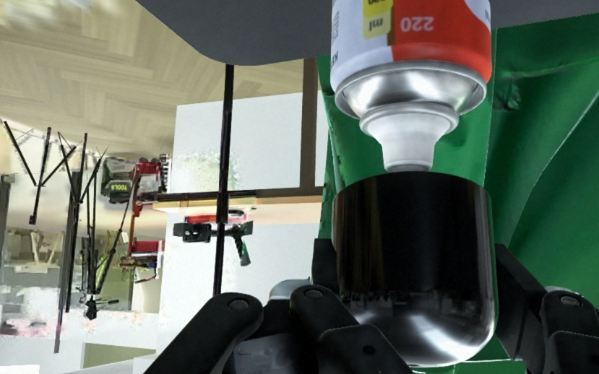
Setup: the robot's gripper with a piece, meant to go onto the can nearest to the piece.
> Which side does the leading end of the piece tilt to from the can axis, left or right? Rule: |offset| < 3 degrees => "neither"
neither
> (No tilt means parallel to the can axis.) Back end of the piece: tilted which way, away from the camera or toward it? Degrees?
Toward the camera, 15°
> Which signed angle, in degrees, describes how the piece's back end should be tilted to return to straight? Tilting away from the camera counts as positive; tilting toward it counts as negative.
+15°
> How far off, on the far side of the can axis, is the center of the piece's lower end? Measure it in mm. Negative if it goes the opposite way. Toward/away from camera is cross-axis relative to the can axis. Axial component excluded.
10
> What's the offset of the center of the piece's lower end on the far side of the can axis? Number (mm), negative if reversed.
10
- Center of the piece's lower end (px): (408, 207)
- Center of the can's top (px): (408, 169)
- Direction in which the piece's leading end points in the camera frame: [0.07, -0.92, 0.39]
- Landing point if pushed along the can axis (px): (408, 176)
